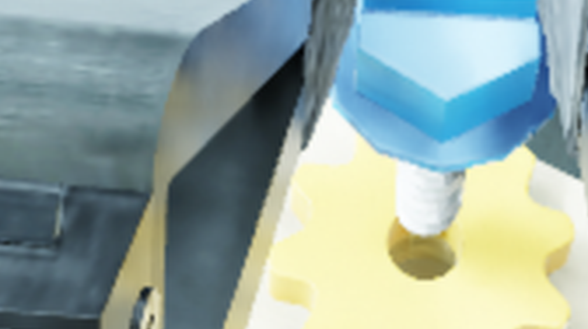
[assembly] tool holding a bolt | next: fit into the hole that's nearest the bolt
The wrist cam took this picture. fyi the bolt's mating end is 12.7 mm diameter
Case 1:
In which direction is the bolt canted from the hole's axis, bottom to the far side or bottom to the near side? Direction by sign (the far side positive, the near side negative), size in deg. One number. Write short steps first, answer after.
Bottom at (429, 201)
50 mm back along its center line: (447, 40)
If it were straight, that would be at (459, 11)
The difference has a component of 29.2 px to the near side
At about 5.79 px/mm, that's 29.2 / 5.79 = 5.0 mm
Its tail end leans asin(5.0 / 50) = 6° that way, so its bottom points to the far side
So: 6

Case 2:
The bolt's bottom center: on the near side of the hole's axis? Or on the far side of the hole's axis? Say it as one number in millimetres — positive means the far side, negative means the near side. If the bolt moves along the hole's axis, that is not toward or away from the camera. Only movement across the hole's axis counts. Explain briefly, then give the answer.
Bottom at (429, 201), hole at (425, 241)
Gap along the axis ≈ 12.5 mm
Pushed straight in, it lands at (422, 240)
Its miss has a component of 0.5 px to the far side
Scale that way ≈ 5.55 px/mm
Offset = 0.5 / 5.55 = 0.1 mm
So: 0.1

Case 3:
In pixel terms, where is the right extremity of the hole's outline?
(463, 247)

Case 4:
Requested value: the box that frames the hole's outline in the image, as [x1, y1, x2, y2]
[386, 204, 463, 279]

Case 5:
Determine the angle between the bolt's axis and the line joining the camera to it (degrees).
24 deg

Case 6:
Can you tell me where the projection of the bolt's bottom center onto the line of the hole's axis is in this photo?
(431, 202)
